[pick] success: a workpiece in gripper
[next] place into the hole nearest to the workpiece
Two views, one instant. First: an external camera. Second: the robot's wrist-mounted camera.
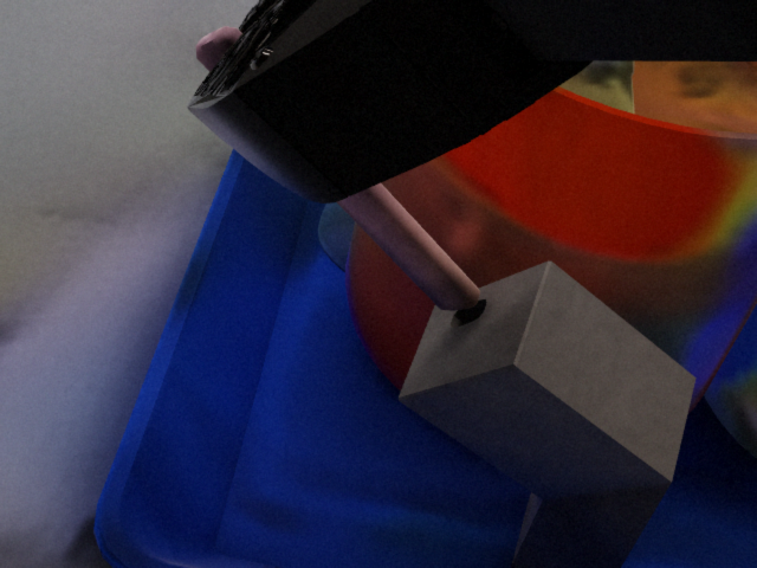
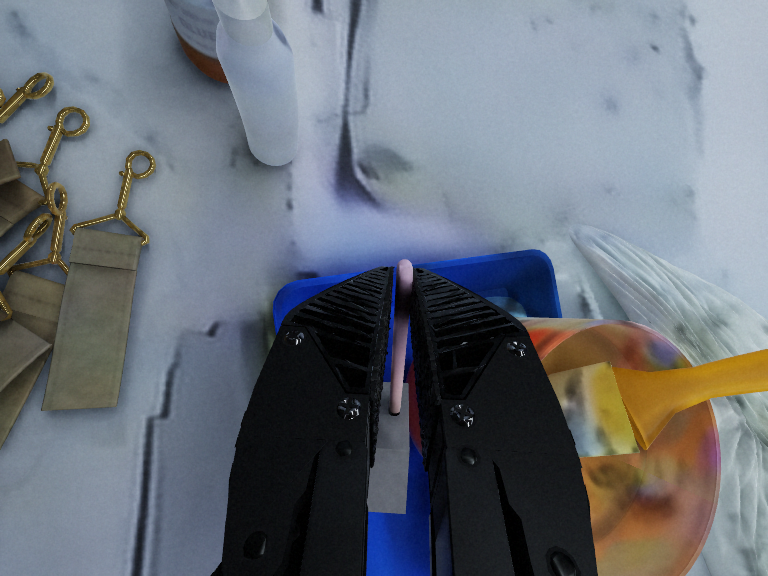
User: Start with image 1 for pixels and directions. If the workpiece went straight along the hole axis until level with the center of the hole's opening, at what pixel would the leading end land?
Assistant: x=473, y=310

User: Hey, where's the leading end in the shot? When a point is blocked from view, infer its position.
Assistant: x=463, y=303

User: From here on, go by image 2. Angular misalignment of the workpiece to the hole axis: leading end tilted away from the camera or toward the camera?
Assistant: away

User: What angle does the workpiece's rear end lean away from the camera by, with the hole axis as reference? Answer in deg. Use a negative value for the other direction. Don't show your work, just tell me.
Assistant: -12

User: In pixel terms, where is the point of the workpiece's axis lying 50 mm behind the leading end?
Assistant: x=399, y=338

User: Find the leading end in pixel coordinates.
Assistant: x=394, y=404

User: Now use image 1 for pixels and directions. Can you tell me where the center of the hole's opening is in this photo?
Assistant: x=468, y=313

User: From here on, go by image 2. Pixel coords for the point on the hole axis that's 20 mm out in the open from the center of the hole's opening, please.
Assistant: x=394, y=377

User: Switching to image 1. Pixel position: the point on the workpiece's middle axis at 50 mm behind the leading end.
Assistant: x=329, y=162

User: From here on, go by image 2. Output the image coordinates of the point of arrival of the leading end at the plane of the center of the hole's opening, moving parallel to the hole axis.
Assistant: x=394, y=408

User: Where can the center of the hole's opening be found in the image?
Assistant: x=394, y=406

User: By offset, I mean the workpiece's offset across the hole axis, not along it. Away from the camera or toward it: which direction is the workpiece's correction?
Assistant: Away from the camera.

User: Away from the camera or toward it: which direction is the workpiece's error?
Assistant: Toward the camera.

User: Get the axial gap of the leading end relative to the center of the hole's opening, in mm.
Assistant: 3 mm

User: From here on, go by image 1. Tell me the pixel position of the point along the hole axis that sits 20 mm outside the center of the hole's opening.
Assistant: x=406, y=266

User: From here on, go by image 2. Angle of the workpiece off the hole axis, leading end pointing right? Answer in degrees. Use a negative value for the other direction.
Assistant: -1

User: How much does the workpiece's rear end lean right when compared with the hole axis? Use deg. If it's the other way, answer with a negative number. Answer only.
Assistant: 1
